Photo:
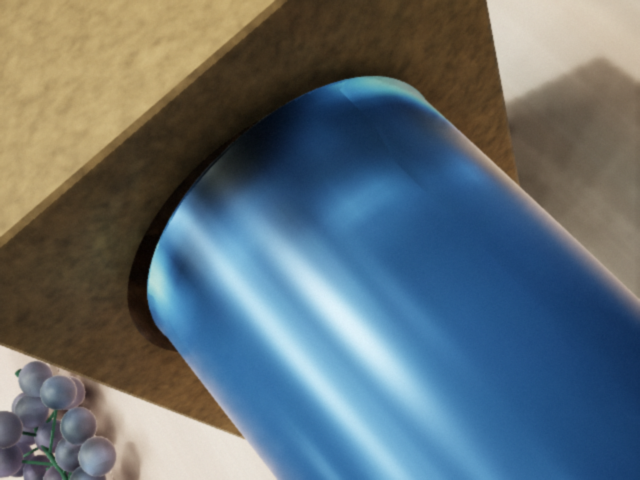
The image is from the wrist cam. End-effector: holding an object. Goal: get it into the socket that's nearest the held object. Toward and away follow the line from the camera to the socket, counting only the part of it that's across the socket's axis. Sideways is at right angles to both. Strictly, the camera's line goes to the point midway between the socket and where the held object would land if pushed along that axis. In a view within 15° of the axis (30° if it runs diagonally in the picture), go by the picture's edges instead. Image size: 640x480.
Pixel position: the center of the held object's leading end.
[299, 221]

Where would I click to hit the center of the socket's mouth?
[281, 235]

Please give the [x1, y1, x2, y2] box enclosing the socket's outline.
[128, 93, 411, 352]

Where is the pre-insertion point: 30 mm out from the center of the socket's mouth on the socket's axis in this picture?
[383, 353]

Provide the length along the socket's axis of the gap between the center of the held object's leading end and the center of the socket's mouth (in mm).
3.8

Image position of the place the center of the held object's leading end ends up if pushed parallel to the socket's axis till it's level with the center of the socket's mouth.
[287, 207]

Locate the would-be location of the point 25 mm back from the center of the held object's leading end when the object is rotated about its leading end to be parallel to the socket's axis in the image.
[388, 322]

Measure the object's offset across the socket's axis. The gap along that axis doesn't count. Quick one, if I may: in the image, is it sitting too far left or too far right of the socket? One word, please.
right

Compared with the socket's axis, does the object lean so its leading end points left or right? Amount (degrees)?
1 degree left

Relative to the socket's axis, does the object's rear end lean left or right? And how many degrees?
1 degree right

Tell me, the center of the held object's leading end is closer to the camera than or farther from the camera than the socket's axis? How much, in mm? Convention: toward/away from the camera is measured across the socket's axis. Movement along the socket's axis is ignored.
5.7 mm closer

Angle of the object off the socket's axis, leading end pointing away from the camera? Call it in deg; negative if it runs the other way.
-1
